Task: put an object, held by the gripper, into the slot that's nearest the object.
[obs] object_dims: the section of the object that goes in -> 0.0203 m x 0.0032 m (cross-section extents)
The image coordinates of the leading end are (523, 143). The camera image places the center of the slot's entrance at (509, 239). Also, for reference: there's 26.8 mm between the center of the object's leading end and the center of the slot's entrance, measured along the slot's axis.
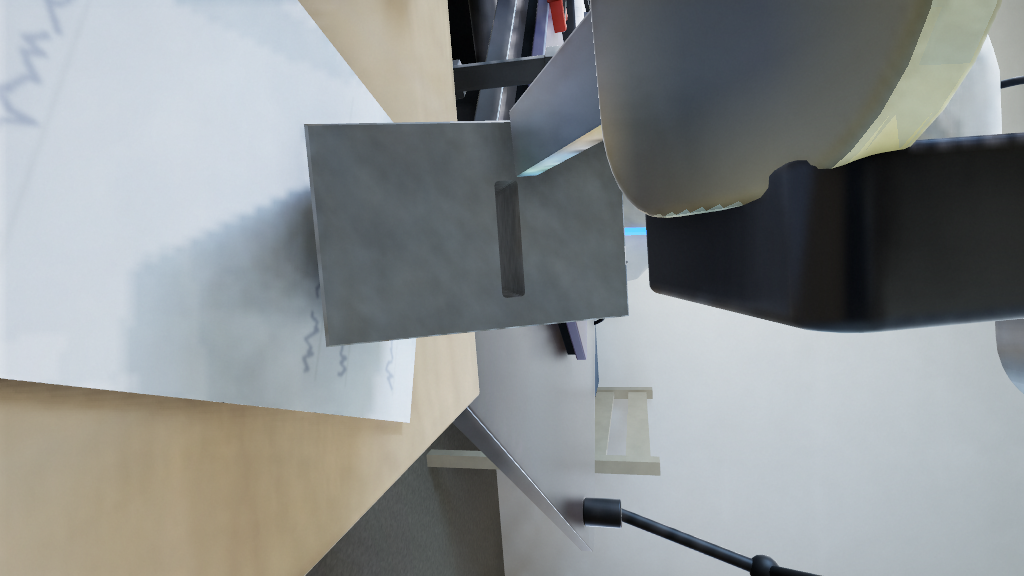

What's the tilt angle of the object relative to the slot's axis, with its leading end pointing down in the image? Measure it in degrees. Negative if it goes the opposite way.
-0.6
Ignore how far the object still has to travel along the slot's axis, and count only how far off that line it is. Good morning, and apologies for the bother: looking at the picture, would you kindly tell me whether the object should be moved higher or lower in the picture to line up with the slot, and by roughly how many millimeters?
Lower, by 12 mm
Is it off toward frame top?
Yes
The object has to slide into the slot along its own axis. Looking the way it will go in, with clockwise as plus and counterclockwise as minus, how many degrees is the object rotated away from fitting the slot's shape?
-2.3°
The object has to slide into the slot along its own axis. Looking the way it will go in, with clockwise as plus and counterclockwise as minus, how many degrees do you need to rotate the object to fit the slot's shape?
+2.3°
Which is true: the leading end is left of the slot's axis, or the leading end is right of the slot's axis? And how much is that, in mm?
left, 4 mm
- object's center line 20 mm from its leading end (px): (574, 98)
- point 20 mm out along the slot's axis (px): (538, 235)
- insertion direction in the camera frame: [-0.21, -0.06, 0.98]
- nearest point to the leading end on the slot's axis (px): (551, 233)
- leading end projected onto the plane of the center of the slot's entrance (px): (489, 174)
